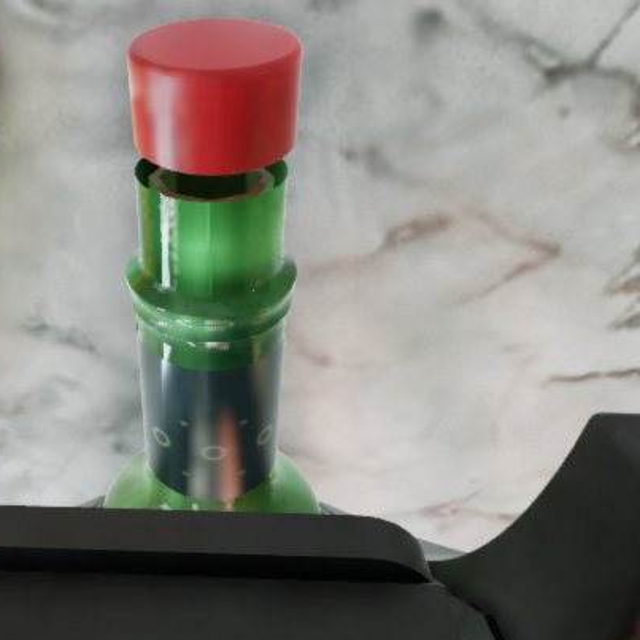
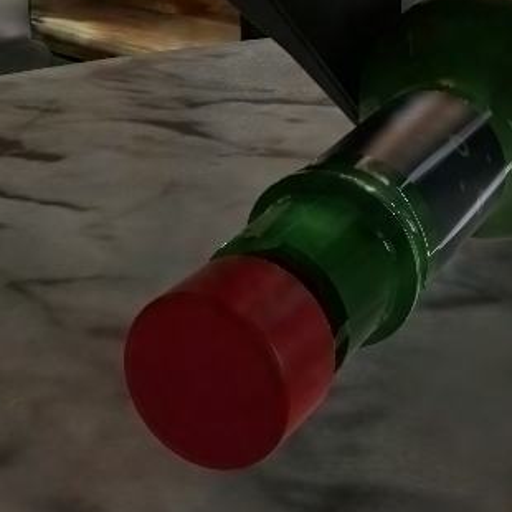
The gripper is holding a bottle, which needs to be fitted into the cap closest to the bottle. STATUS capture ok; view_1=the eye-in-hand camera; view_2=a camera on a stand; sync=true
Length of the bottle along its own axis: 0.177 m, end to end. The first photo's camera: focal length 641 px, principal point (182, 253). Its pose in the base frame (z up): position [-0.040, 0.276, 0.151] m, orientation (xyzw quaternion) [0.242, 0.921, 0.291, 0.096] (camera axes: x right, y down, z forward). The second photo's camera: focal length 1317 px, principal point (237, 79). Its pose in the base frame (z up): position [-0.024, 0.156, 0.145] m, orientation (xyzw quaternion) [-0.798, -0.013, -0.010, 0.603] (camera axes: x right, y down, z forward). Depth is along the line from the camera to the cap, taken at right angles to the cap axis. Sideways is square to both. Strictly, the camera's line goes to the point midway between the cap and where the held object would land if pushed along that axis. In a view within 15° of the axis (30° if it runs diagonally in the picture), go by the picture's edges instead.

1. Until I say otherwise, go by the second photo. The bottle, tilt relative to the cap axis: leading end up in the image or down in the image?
down
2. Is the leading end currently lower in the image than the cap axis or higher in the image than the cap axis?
higher
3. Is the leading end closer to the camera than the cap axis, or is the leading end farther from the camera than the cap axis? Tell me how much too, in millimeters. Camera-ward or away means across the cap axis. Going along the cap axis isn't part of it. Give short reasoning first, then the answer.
The second photo: leading end at (272, 314), cap at (253, 339)
The first photo: leading end at (211, 168), cap at (214, 136)
Let g be the gap along the axis, d the offset away from the second photo's camera, and s the offset downward in the second photo
s ≈ -1.0 mm
In the second photo it looks 4.0 mm out along the axis: 0.61 g - 0.79 d = 4.0
In the first photo it looks 4.5 mm out along the axis: 0.9 g - 0.32 d - 0.28 s = 4.5
Solving: g = 4.0 mm, d = -2.0 mm
=> 2.0 mm closer
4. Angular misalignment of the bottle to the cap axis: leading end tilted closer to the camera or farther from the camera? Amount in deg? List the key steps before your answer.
Leading end at (272, 314)
50 mm back along its center line: (414, 179)
If it were straight, that would be at (410, 199)
The difference has a component of 16.6 px closer to the camera
At about 5.4 px/mm, that's 16.6 / 5.4 = 3.1 mm
Its tail end leans asin(3.1 / 50) = 4° that way, so its leading end points farther from the camera
=> 4° farther
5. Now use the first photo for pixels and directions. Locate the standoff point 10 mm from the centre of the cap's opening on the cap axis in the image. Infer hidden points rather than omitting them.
(215, 196)
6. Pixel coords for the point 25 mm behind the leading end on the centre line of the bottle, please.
(211, 306)
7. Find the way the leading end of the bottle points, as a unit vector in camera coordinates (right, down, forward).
[-0.02, -0.85, -0.52]
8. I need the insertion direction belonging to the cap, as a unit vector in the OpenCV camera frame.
[-0.04, -0.81, -0.58]
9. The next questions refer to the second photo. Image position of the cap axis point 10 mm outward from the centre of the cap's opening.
(288, 310)
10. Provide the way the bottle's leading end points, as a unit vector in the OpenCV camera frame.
[-0.49, 0.29, -0.82]
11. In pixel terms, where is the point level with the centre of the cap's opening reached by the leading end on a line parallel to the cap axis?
(258, 326)
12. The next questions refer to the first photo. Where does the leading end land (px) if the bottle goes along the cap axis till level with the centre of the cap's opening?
(210, 143)
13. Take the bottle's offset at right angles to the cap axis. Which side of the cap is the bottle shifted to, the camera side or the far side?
The camera side, 2.1 mm.
